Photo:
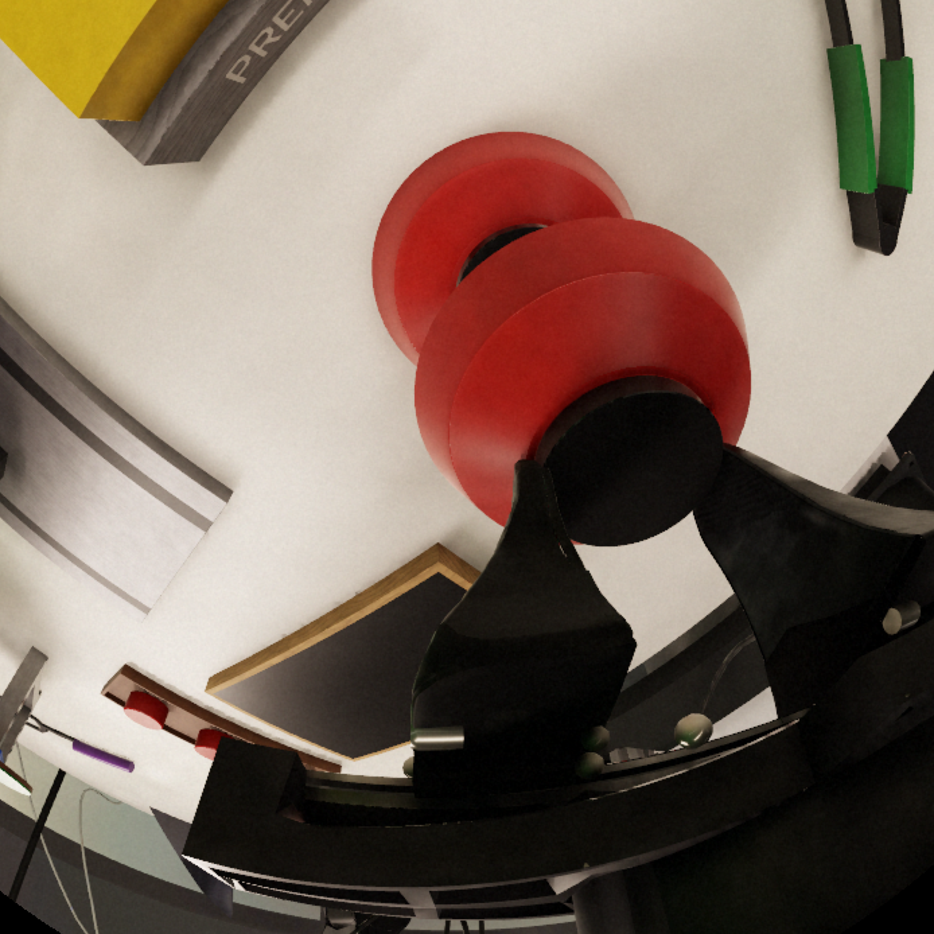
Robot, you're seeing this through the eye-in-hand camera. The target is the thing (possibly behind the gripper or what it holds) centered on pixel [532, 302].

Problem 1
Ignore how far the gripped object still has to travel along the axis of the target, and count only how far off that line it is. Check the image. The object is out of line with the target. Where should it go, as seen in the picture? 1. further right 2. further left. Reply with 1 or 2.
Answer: 2
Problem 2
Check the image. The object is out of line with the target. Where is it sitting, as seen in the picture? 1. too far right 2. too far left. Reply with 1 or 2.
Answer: 1
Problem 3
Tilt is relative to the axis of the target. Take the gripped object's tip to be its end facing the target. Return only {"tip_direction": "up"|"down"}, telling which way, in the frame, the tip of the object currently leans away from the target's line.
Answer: {"tip_direction": "up"}
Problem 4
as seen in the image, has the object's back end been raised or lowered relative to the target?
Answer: it's been lowered.
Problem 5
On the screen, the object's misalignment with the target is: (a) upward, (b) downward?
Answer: (b) downward
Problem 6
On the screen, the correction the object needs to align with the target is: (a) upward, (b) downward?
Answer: (a) upward
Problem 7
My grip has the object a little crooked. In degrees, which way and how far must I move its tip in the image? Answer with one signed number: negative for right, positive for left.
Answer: 2°
